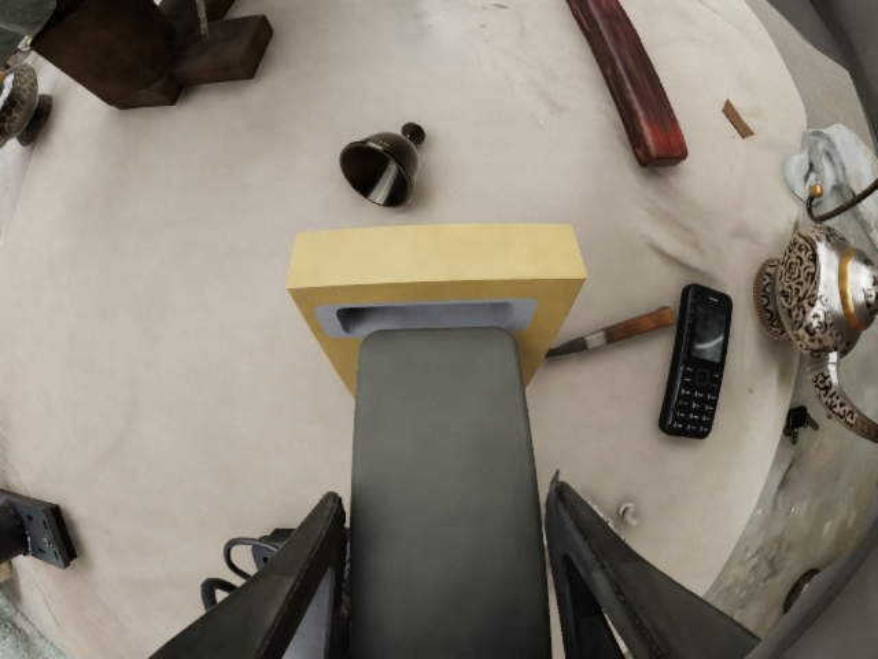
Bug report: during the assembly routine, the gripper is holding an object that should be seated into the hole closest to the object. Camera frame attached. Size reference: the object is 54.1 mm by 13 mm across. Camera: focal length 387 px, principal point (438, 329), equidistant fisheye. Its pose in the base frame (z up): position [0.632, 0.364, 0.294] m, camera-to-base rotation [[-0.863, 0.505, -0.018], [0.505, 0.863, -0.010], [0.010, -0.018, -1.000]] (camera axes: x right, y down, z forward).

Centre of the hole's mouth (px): (425, 319)
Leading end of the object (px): (437, 334)
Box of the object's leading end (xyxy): [371, 323, 504, 345]
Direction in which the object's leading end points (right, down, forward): [-0.04, -0.83, 0.55]
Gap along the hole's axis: 1.9 mm
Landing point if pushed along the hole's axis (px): (437, 329)
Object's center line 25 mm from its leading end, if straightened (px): (440, 402)
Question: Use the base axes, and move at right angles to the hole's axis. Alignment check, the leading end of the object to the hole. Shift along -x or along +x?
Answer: +x
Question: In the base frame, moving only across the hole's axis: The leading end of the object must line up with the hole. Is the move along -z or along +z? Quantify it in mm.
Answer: 6.7 mm +z
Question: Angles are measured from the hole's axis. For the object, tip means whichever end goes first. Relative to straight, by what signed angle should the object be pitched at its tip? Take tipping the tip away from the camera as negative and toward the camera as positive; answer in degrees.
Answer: +5°
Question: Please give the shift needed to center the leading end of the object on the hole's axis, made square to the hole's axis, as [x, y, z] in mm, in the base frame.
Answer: [1.7, -5.0, 6.7]
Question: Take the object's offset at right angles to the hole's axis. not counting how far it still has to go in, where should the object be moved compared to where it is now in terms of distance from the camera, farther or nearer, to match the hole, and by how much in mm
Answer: nearer, 7.6 mm
